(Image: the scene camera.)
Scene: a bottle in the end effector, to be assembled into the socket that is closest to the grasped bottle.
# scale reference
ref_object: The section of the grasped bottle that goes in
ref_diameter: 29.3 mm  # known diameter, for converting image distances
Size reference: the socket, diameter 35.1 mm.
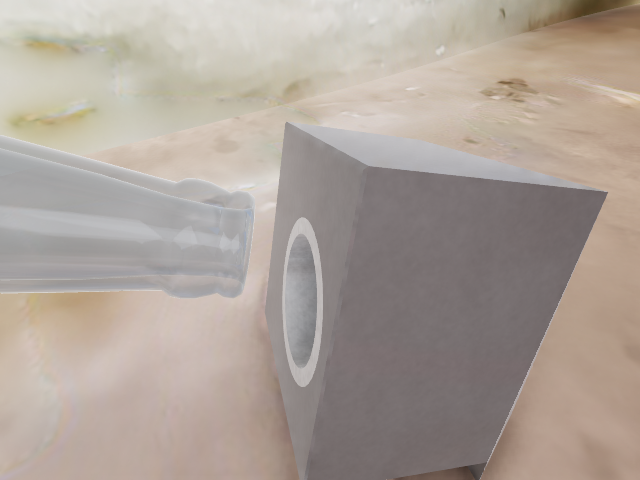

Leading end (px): (248, 245)
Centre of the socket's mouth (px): (298, 299)
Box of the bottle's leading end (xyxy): [241, 194, 256, 298]
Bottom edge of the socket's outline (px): (297, 366)
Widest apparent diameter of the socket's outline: 135 px
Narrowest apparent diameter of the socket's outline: 32 px
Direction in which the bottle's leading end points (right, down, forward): [0.96, 0.13, 0.25]
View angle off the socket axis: 76°
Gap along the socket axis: 13.7 mm
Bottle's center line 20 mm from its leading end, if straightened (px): (163, 242)
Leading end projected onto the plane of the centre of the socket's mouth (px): (301, 247)
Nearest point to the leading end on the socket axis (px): (246, 299)
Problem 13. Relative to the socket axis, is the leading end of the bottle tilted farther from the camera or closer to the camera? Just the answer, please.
Closer
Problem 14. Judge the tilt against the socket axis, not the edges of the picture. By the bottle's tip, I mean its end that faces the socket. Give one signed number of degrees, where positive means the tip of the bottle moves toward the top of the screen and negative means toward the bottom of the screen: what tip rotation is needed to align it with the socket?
5
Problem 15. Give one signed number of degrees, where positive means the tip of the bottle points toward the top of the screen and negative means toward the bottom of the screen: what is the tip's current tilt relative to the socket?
-5
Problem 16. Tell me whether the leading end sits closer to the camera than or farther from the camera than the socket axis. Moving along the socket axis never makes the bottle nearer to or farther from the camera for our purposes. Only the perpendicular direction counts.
Closer
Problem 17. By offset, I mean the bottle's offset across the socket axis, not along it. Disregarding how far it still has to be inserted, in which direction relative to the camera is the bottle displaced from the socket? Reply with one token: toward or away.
toward
